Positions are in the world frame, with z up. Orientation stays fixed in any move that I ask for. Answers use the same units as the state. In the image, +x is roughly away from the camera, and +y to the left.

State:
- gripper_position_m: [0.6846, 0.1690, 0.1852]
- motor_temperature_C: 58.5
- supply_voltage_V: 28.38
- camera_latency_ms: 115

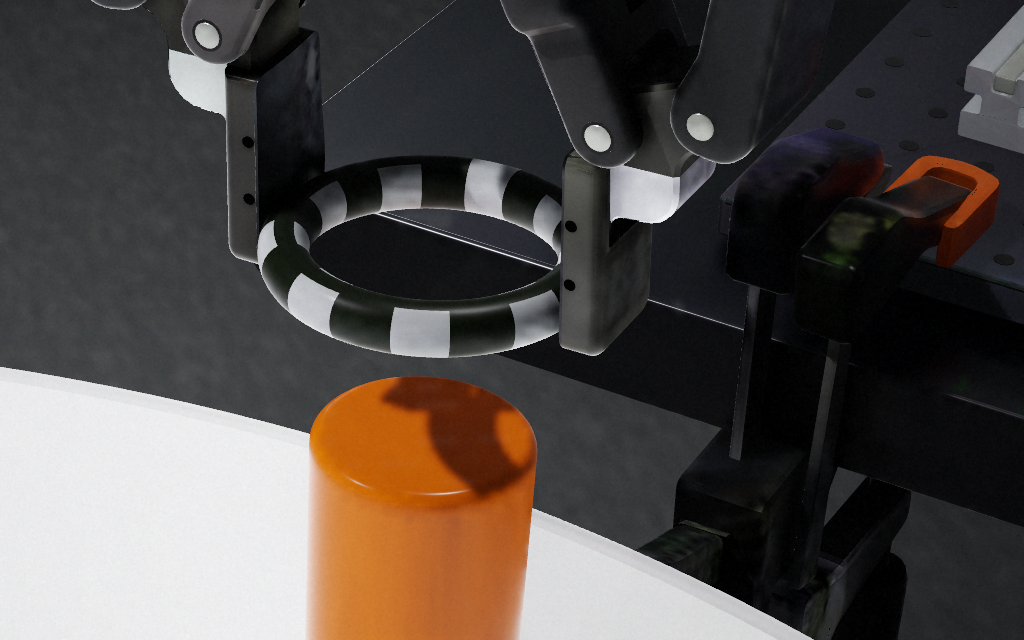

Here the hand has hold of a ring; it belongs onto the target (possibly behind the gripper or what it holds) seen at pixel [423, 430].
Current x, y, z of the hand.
[0.6846, 0.1690, 0.1852]
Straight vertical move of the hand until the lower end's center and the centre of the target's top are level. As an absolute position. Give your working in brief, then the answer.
Now at [0.6846, 0.1690, 0.1852]
Move by [0.0000, 0.0000, -0.0328]
x: 0.6846 + 0.0000 = 0.6846
y: 0.1690 + 0.0000 = 0.1690
z: 0.1852 - 0.0328 = 0.1524
So: [0.6846, 0.1690, 0.1524]
